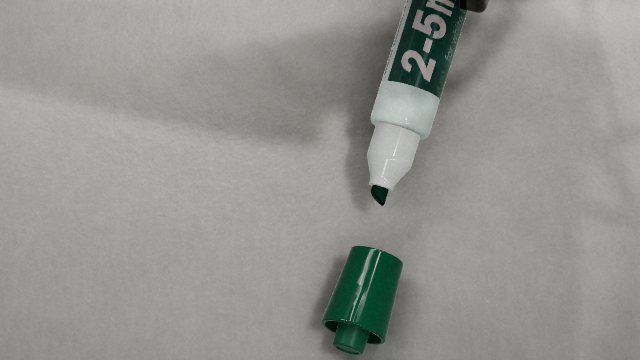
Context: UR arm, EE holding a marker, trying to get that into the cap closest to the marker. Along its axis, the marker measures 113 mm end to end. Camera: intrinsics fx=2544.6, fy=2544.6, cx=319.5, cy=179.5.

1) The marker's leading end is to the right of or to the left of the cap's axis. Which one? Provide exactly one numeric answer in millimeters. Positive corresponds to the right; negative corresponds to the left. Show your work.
Leading end at (378, 204), cap at (377, 256)
Gap along the axis ≈ 13.2 mm
Pushed straight in, it lands at (365, 247)
Its miss has a component of 14.2 px to the left
Scale that way ≈ 3.58 px/mm
Offset = 14.2 / 3.58 = 4.0 mm
Answer: -4.0

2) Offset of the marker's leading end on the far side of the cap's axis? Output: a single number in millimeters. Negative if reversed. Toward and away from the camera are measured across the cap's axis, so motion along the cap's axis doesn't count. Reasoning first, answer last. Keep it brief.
Leading end at (378, 204), cap at (377, 256)
Gap along the axis ≈ 13.2 mm
Pushed straight in, it lands at (365, 247)
Its miss has a component of 4.2 px nearer to the camera
Scale that way ≈ 0.93 px/mm
Offset = 4.2 / 0.93 = 4.5 mm
Answer: -4.5

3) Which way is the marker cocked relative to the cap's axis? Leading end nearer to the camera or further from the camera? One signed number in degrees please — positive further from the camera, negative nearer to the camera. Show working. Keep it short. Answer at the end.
Leading end at (378, 204)
50 mm back along its center line: (430, 37)
If it were straight, that would be at (430, 44)
The difference has a component of 7.9 px nearer to the camera
At about 1.2 px/mm, that's 7.9 / 1.2 = 6.6 mm
Its rear end leans asin(6.6 / 50) = 8° that way, so its leading end points further from the camera
Answer: 8
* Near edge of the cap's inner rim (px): (379, 250)
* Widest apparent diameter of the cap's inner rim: 48 px
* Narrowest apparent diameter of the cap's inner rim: 12 px
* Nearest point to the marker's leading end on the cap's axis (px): (391, 213)
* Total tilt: 8°
